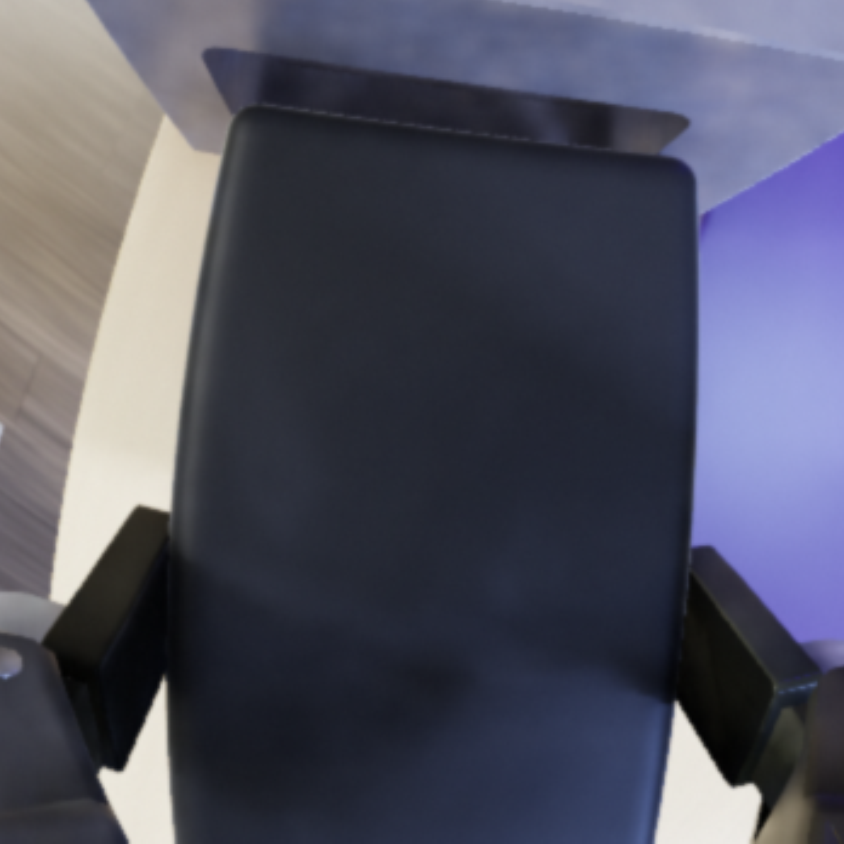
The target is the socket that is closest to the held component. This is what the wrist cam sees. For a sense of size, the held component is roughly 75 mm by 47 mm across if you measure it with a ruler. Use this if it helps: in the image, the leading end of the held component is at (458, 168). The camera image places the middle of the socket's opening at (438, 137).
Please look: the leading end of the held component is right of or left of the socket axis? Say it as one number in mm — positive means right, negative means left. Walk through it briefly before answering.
Leading end at (458, 168), socket at (438, 137)
Gap along the axis ≈ 3.6 mm
Pushed straight in, it lands at (460, 150)
Its miss has a component of 23.2 px right
Scale that way ≈ 5.61 px/mm
Offset = 23.2 / 5.61 = 4.1 mm
Answer: 4.1
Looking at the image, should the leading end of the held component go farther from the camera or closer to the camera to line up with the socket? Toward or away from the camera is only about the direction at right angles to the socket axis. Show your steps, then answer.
Leading end at (458, 168), socket at (438, 137)
Gap along the axis ≈ 3.6 mm
Pushed straight in, it lands at (460, 150)
Its miss has a component of 10.4 px farther from the camera
Scale that way ≈ 1.84 px/mm
Offset = 10.4 / 1.84 = 5.7 mm
Answer: closer
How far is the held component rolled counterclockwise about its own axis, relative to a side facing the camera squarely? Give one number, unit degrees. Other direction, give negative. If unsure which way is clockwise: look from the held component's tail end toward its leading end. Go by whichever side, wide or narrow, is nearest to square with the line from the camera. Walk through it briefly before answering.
Across its leading end, its midline runs from (261, 141) to (647, 189)
Square to the camera, that would run from (264, 146) to (651, 185)
So it's rolled about 4° clockwise
Answer: -4
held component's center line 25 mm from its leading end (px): (445, 306)
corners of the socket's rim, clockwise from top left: (194, 42), (701, 116), (605, 196), (249, 148)
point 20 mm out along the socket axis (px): (425, 249)
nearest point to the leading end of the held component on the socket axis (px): (435, 156)
